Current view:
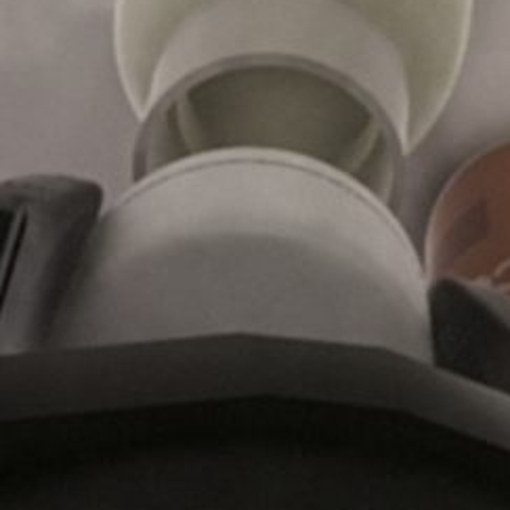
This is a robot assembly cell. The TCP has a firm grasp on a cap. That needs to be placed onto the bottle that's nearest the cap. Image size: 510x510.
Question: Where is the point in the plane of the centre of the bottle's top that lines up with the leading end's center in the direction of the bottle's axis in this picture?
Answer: [265, 204]
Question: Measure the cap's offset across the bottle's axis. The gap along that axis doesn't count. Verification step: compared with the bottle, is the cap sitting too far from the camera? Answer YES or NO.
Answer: YES
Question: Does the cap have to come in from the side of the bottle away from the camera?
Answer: Yes
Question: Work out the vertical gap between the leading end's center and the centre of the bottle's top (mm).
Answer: 21.7 mm
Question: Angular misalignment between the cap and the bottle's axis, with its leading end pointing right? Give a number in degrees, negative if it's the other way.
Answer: -1.0
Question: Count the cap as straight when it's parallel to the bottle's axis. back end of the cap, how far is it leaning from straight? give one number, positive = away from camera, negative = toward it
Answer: -11.6°
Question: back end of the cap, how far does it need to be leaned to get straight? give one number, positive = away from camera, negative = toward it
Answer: +11.6°
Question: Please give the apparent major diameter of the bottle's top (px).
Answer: 274 px
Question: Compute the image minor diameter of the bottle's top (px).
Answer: 235 px
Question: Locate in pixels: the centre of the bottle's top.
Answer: [269, 174]
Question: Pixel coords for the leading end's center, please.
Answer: [247, 320]
